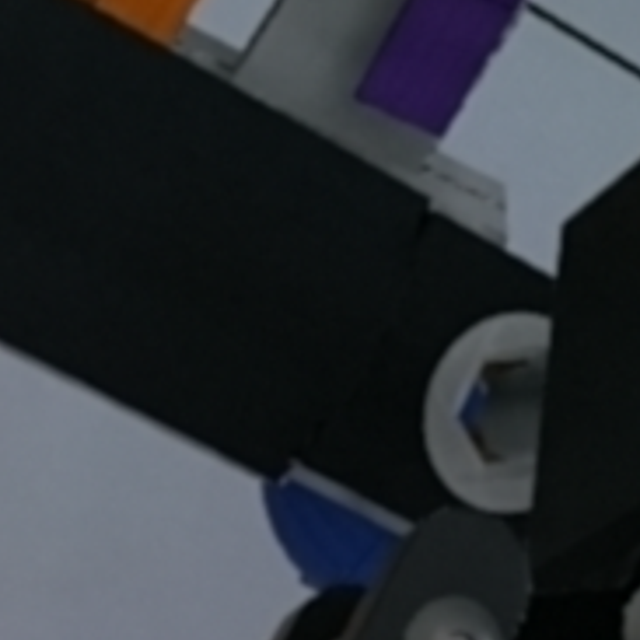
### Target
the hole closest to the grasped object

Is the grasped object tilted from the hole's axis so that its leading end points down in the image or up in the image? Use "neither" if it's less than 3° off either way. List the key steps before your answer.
Leading end at (496, 417)
10 mm back along its center line: (554, 409)
If it were straight, that would be at (544, 423)
The difference has a component of 15.0 px up in the image
At about 15.68 px/mm, that's 15.0 / 15.68 = 1.0 mm
Its rear end leans asin(1.0 / 10) = 6° that way, so its leading end points down in the image
Answer: Down
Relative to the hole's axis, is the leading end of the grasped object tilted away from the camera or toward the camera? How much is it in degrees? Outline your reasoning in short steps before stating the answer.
Leading end at (496, 417)
10 mm back along its center line: (554, 409)
If it were straight, that would be at (544, 423)
The difference has a component of 7.7 px away from the camera
At about 13.54 px/mm, that's 7.7 / 13.54 = 0.6 mm
Its rear end leans asin(0.6 / 10) = 3° that way, so its leading end points toward the camera
Answer: Toward, 3°
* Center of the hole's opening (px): (515, 411)
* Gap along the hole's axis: 4.9 mm
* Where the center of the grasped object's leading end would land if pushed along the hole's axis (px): (474, 414)
